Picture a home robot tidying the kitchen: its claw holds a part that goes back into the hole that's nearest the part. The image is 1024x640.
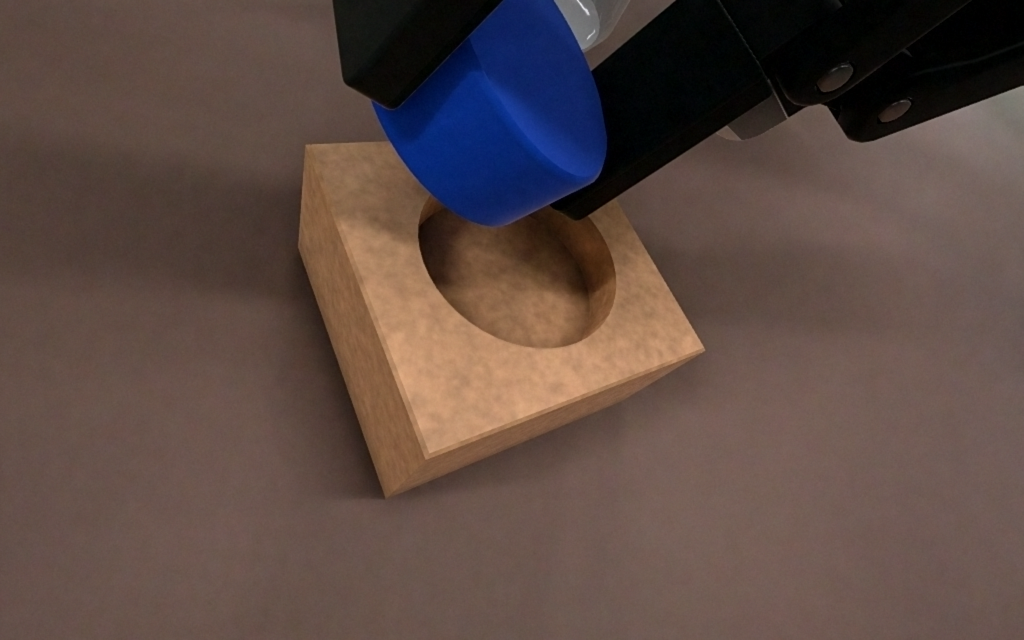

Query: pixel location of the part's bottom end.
[460, 117]
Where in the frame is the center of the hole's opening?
[523, 251]
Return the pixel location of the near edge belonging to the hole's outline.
[489, 334]
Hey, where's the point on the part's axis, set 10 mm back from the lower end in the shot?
[506, 85]
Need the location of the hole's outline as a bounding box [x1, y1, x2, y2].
[418, 168, 615, 348]
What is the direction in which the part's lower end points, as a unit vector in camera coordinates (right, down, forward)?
[-0.76, 0.26, 0.59]
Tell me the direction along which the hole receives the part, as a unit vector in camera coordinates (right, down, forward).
[-0.38, 0.46, 0.80]
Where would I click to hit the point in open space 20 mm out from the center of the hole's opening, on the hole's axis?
[576, 175]
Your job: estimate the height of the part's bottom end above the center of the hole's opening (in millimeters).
12 mm
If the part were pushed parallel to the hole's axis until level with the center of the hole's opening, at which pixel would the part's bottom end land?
[440, 168]
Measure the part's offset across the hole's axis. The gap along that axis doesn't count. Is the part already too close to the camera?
No
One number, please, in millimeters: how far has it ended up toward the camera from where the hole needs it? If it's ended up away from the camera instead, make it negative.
-8 mm
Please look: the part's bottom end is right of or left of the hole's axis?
left
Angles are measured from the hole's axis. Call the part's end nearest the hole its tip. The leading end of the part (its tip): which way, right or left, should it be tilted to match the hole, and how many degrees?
Right, 27°
